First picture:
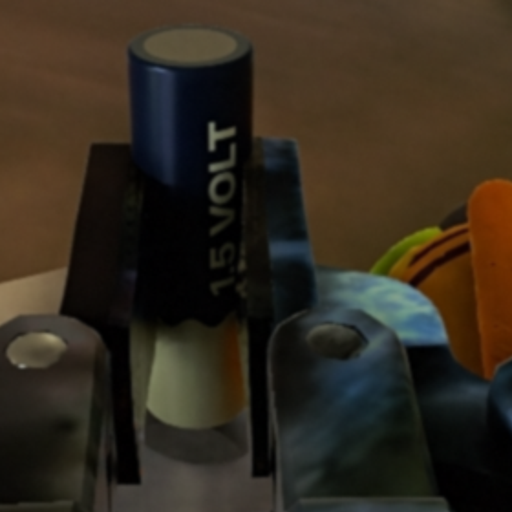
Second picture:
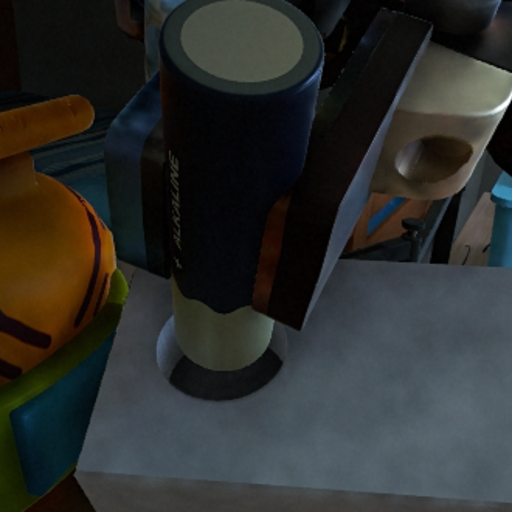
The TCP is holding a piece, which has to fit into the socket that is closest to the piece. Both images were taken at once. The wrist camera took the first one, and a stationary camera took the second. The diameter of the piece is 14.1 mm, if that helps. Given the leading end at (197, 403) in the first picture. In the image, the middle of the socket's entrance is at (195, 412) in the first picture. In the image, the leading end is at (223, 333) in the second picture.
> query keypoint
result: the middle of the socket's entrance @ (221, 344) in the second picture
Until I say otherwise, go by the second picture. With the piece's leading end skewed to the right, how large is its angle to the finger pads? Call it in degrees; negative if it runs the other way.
0
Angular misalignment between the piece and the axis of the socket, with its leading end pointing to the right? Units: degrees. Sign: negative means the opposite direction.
-6
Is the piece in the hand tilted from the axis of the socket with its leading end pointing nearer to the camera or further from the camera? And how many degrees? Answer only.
Further, 9 degrees
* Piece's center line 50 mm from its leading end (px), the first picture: (190, 48)
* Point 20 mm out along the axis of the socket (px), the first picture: (219, 297)
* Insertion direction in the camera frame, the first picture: [-0.18, 0.79, 0.59]
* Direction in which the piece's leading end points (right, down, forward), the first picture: [-0.01, 0.84, 0.55]
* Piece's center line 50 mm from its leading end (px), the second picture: (242, 43)
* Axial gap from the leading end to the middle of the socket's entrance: 2.2 mm
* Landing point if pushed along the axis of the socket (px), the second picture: (224, 341)
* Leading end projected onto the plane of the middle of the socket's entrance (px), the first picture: (194, 415)
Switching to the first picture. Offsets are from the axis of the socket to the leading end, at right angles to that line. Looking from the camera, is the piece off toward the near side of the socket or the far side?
Near side
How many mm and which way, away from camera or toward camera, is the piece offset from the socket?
0.7 mm toward the camera.
